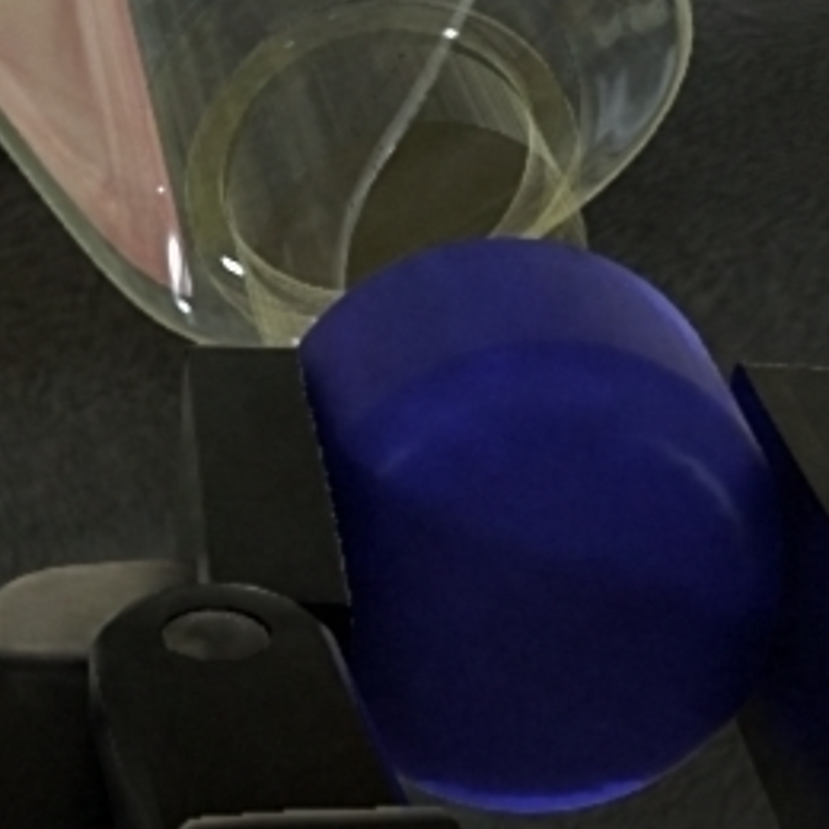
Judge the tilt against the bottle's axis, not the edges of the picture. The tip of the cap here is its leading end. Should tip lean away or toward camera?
toward

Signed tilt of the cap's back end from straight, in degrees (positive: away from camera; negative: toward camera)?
-9°

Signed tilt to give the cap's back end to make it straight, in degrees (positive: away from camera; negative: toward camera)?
+9°
